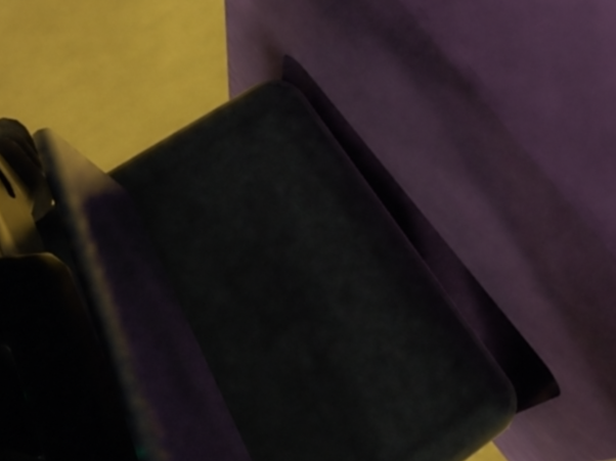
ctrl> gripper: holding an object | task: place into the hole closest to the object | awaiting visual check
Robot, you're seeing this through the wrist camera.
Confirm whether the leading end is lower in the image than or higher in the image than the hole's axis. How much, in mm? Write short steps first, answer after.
Leading end at (396, 256), hole at (405, 245)
Gap along the axis ≈ 1.7 mm
Pushed straight in, it lands at (407, 248)
Its miss has a component of 3.3 px toward the bottom of the picture
Scale that way ≈ 7.87 px/mm
Offset = 3.3 / 7.87 = 0.4 mm
=> lower, 0.4 mm
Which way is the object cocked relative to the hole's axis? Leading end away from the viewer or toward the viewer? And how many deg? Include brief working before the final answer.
If it were straight, the object would be seen about 77° from end-on
It's seen about 79° from end-on
Its rear end leans 79 - 77 = 2° away from the viewer, so its leading end points toward the viewer
=> toward, 2°
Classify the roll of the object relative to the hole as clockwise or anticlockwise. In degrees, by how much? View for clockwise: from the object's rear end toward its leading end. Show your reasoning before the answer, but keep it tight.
Across its leading end, its midline runs from (291, 107) to (507, 413)
Matched to the hole, that would run from (291, 106) to (506, 413)
So it's rolled about 1° anticlockwise
=> anticlockwise, 1°
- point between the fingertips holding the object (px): (109, 386)
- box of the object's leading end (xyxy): [290, 66, 531, 422]
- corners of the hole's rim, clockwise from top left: (284, 43), (568, 392), (508, 417), (277, 130)
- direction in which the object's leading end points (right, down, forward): [0.80, -0.53, 0.29]
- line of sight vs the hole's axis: 77°
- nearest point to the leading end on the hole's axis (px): (395, 253)
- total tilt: 4°
